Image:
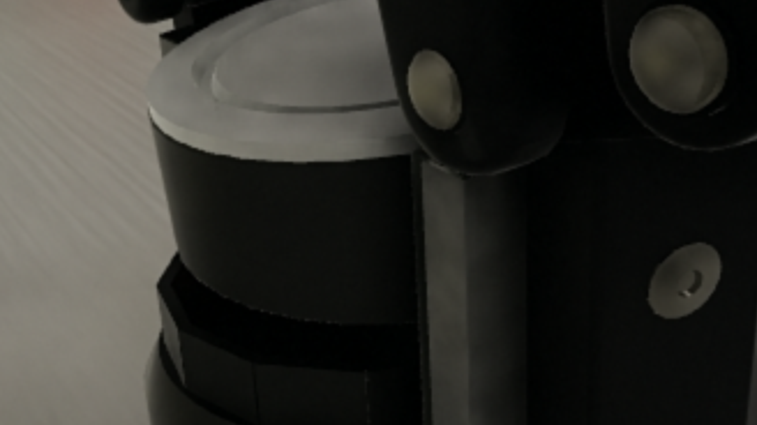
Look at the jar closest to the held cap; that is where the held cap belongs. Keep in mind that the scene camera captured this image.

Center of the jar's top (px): [342, 270]
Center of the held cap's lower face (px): [394, 205]
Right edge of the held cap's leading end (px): [648, 178]
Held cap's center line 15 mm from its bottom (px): [377, 58]
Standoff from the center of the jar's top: 5 mm
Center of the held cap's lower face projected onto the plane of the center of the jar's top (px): [396, 254]
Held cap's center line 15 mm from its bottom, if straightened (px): [388, 54]
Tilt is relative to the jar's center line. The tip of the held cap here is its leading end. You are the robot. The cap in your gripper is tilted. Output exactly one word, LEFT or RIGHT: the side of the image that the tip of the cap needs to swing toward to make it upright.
LEFT
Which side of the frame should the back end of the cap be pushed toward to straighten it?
Right
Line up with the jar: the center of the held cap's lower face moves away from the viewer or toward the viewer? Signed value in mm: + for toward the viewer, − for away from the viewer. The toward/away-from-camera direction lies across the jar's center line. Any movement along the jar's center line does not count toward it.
3
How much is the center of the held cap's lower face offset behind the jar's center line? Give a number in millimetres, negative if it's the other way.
3
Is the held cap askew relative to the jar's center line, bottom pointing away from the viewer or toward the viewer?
Away
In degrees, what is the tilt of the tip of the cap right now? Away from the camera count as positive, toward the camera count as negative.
+2°
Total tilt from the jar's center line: 4°
